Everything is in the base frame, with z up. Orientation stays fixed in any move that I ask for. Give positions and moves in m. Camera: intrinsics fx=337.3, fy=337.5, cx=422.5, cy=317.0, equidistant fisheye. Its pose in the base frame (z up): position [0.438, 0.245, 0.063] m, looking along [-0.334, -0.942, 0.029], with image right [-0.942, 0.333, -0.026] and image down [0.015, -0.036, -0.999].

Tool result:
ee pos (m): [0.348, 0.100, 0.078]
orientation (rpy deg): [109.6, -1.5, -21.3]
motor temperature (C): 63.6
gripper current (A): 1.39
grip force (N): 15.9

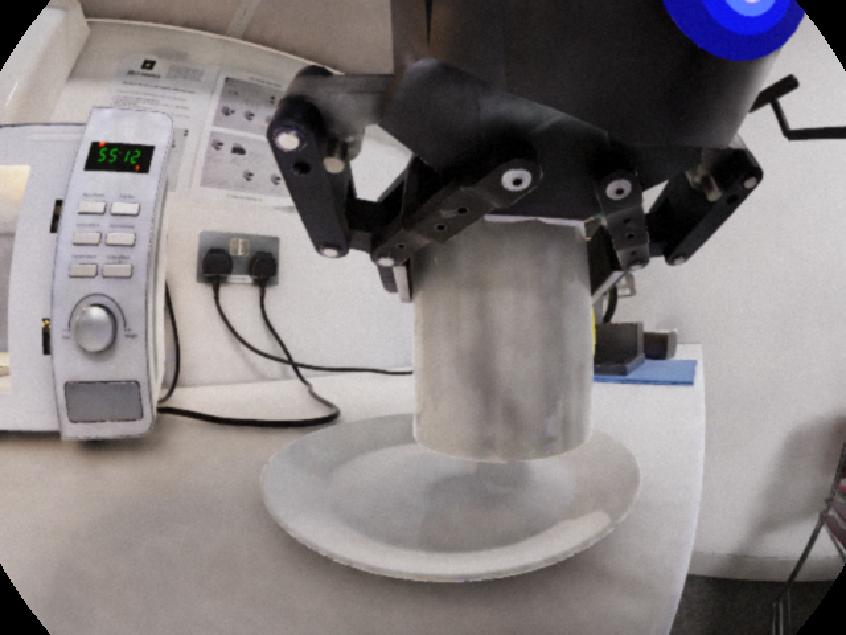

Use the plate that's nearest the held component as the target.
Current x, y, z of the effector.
[0.348, 0.100, 0.078]

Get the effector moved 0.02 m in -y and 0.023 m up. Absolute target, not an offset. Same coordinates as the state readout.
[0.348, 0.080, 0.101]

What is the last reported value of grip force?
15.9 N
